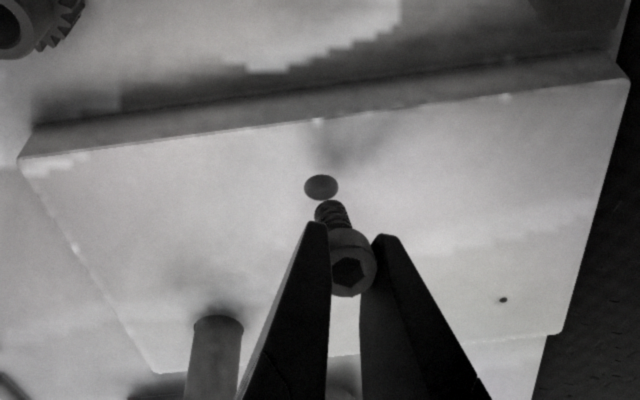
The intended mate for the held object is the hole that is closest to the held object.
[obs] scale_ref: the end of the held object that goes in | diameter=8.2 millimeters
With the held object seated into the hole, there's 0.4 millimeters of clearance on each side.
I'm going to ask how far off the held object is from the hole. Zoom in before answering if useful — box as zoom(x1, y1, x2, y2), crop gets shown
zoom(250, 140, 440, 330)
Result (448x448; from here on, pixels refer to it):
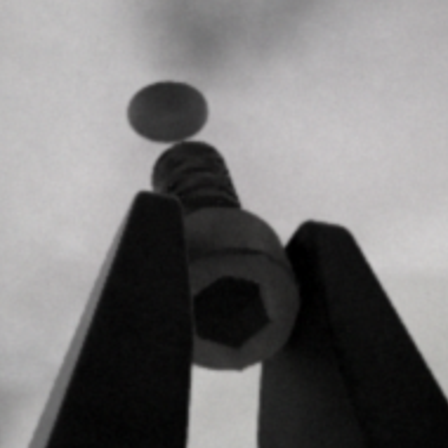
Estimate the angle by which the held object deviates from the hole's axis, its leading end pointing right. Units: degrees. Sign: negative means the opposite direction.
-6
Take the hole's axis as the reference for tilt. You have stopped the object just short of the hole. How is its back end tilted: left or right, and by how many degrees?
Right, 6°
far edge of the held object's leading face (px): (191, 207)
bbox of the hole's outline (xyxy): [128, 82, 207, 142]
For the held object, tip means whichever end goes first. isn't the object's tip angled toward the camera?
no
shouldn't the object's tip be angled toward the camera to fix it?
yes
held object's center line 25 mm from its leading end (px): (224, 291)
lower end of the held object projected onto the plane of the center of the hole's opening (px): (185, 114)
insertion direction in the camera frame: [-0.03, -0.68, 0.74]
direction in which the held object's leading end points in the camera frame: [-0.11, -0.40, 0.91]
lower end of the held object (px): (188, 173)
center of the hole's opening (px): (168, 113)
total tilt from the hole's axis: 19°
